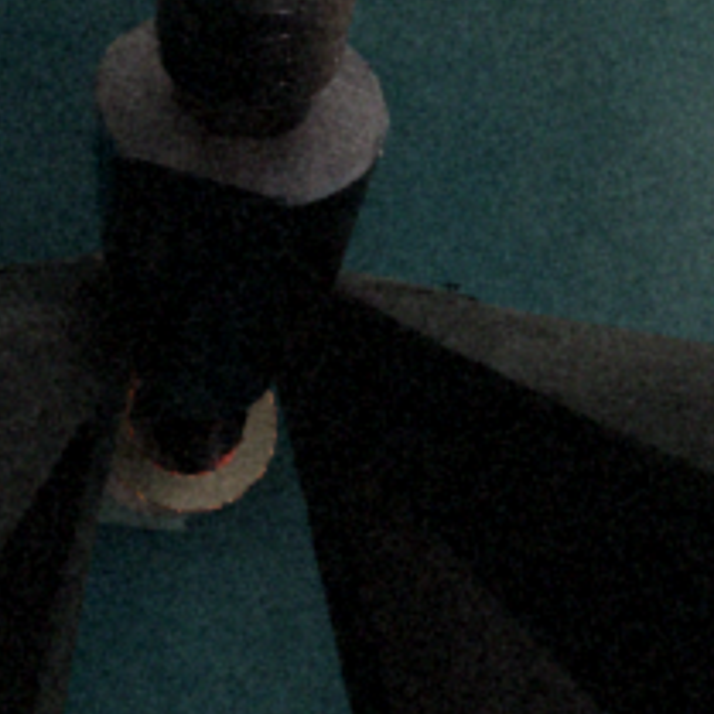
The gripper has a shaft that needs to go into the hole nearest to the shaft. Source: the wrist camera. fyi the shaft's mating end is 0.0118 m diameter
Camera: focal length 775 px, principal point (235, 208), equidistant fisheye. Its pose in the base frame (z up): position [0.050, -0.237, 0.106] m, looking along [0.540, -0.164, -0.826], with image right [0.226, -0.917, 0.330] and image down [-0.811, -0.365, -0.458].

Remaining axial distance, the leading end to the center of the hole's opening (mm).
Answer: 4.5 mm

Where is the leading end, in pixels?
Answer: (196, 425)

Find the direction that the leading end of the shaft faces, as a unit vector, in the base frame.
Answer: [-0.11, -0.27, -0.96]

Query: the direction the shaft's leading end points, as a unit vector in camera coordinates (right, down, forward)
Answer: [-0.10, 0.63, 0.77]

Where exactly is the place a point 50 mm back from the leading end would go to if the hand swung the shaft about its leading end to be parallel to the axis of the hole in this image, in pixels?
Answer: (407, 266)

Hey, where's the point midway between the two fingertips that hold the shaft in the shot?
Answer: (207, 291)

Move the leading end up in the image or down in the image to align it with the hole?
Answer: up

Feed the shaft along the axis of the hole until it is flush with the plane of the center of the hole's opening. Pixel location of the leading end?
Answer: (186, 432)

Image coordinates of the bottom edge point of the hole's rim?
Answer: (186, 474)

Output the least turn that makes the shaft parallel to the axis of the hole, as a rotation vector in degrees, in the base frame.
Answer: [16, -7, 0]

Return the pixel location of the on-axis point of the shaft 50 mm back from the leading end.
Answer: (236, 142)

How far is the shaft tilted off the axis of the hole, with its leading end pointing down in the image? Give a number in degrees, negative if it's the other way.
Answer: 10.1

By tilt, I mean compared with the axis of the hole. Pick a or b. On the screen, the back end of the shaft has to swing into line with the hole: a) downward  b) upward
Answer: a
